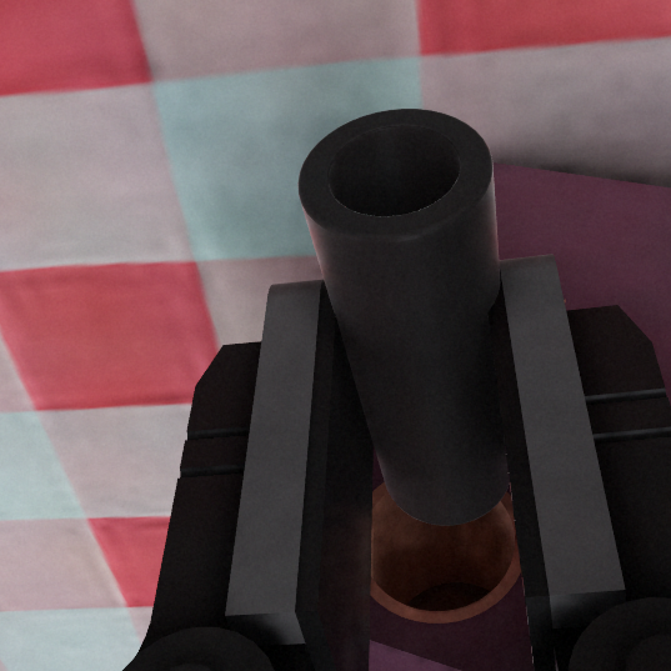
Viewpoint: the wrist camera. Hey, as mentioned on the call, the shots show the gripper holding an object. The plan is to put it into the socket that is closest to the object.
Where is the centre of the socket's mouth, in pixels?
x=437, y=539

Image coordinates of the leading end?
x=448, y=472

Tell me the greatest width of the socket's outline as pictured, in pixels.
152

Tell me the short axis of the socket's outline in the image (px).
136

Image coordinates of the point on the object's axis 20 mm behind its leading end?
x=427, y=356

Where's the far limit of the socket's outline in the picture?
x=427, y=474

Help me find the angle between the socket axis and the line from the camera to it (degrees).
31

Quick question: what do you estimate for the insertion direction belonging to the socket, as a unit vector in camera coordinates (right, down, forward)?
[0.17, 0.73, 0.66]

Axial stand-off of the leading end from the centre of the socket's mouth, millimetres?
11.7 mm

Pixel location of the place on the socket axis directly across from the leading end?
x=427, y=481

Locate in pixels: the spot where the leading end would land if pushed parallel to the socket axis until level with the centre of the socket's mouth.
x=457, y=529

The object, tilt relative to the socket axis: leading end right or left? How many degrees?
1° right

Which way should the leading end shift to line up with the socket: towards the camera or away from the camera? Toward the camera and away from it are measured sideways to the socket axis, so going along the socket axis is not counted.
Towards

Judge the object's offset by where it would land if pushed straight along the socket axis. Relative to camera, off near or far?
Far

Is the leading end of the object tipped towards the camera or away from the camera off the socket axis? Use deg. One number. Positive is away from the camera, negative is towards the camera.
+1
